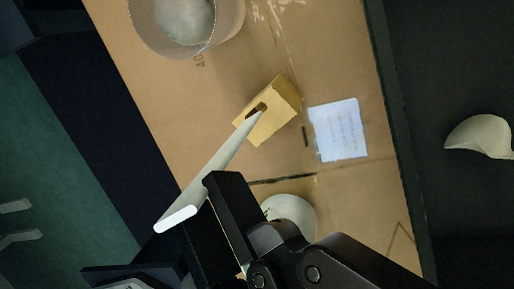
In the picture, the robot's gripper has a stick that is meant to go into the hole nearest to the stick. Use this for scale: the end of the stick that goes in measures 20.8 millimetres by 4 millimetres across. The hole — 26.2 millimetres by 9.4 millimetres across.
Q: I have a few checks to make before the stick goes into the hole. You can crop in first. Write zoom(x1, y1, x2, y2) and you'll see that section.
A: zoom(210, 60, 320, 170)
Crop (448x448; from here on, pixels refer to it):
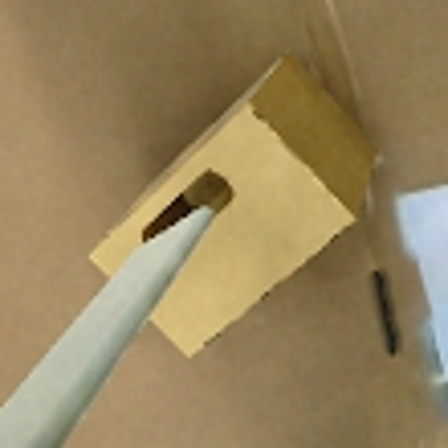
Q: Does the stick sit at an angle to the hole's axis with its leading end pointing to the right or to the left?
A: left
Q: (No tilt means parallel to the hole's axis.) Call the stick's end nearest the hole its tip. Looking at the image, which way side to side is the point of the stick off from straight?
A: Left
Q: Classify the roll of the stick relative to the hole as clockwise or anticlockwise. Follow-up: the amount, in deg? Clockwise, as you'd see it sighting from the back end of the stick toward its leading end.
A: clockwise, 11 degrees
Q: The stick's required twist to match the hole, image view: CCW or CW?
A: CCW
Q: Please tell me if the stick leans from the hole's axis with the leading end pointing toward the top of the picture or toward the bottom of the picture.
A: down
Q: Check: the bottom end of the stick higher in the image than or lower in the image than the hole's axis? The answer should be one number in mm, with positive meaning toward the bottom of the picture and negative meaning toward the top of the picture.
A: -3
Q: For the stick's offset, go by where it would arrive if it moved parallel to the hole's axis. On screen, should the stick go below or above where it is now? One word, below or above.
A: below
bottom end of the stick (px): (173, 236)
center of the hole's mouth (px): (186, 215)
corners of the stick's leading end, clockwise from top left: (130, 252), (207, 204), (217, 220), (140, 267)
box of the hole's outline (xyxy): [142, 170, 233, 258]
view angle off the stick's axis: 18 degrees
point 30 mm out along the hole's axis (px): (151, 263)
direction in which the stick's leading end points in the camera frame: [0.17, -0.33, 0.93]
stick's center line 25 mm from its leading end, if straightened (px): (140, 281)
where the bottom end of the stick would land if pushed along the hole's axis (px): (197, 203)
